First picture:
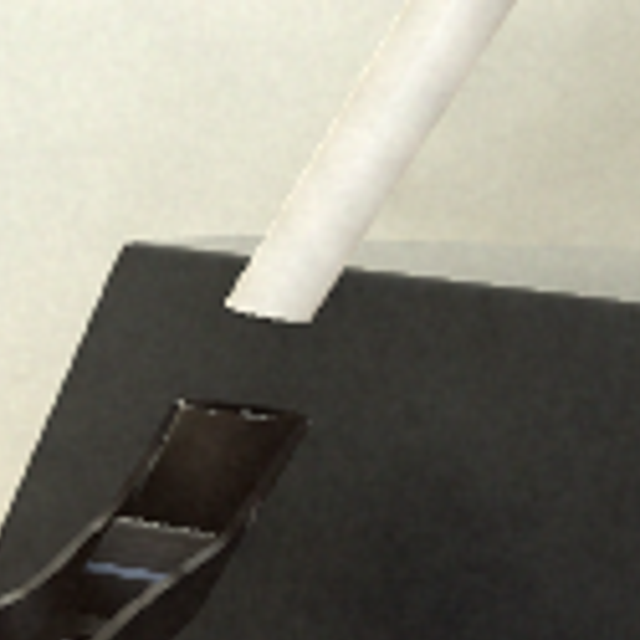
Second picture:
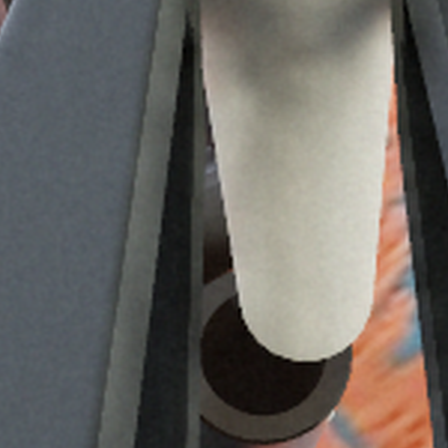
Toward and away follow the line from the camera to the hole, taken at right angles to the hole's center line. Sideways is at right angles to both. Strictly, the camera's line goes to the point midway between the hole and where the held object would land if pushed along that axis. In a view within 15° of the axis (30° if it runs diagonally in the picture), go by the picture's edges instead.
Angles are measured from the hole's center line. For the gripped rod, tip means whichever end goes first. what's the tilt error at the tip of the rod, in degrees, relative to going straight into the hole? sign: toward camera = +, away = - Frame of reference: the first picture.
-2°
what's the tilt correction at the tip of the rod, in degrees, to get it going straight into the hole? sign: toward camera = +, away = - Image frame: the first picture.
+2°
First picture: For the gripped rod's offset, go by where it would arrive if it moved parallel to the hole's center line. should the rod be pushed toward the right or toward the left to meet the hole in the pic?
toward the right
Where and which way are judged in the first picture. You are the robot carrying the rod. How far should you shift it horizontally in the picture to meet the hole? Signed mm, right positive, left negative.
+3.7 mm
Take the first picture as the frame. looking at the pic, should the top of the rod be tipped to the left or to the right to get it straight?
left
